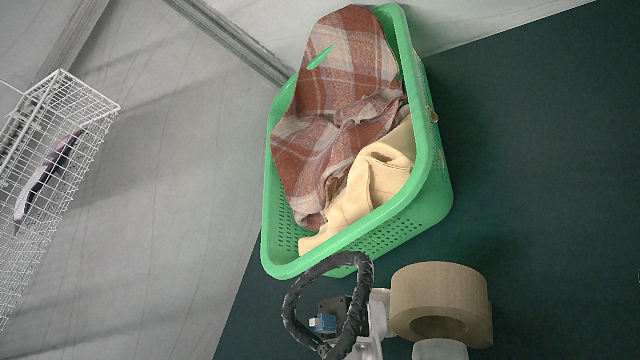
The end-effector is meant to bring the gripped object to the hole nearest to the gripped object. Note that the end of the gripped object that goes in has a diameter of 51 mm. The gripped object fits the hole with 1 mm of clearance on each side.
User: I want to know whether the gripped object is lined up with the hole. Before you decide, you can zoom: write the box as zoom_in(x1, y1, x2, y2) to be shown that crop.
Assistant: zoom_in(380, 250, 490, 360)
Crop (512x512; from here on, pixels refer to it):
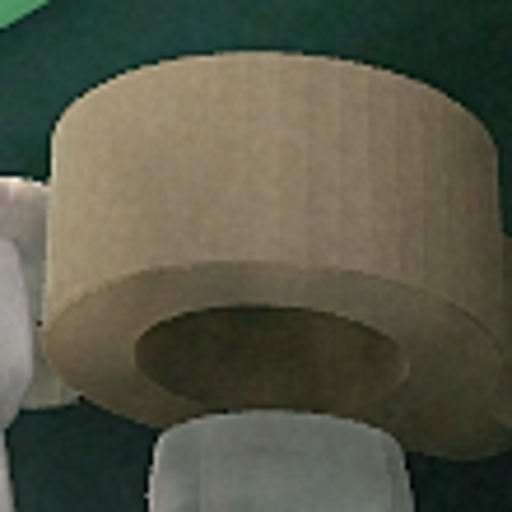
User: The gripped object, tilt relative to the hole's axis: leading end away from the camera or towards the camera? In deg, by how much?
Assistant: towards, 4 degrees
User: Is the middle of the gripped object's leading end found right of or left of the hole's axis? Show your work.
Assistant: Leading end at (278, 449), hole at (270, 361)
Gap along the axis ≈ 19.1 mm
Pushed straight in, it lands at (278, 355)
Its miss has a component of 8.4 px right
Scale that way ≈ 5.22 px/mm
Offset = 8.4 / 5.22 = 1.6 mm
Answer: right
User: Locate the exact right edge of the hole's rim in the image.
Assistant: (409, 368)
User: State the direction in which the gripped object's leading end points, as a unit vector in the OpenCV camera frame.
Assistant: [0.07, -0.85, 0.52]
